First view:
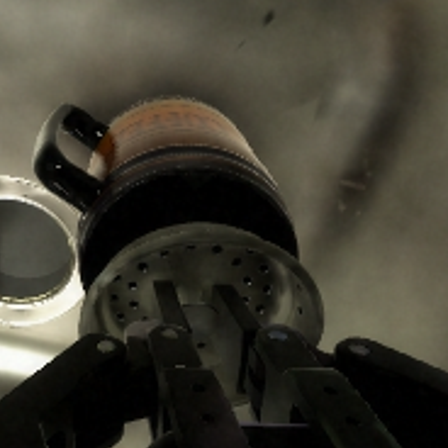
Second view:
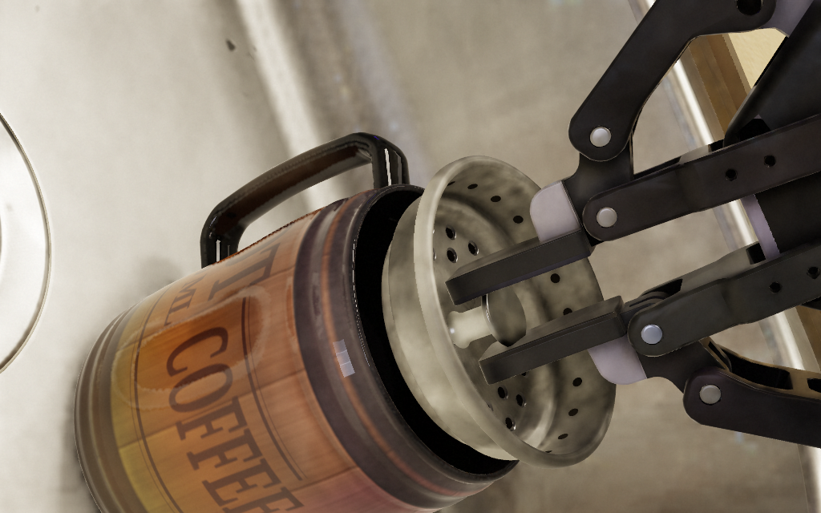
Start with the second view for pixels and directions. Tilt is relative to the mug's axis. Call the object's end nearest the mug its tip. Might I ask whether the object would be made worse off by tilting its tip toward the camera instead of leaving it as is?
No
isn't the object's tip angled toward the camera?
no
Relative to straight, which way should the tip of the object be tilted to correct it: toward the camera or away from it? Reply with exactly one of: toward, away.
toward
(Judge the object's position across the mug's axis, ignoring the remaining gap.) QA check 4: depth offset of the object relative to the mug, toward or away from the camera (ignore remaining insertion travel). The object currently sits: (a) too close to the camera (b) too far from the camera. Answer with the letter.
a
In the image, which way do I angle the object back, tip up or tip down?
Tip down
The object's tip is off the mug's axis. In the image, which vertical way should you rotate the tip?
Down
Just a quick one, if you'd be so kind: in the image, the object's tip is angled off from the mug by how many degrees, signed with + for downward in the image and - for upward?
-2°
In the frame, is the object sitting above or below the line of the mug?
Below
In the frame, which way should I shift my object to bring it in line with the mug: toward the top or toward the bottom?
top
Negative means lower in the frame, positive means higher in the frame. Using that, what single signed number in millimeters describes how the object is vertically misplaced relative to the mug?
-1.5 mm
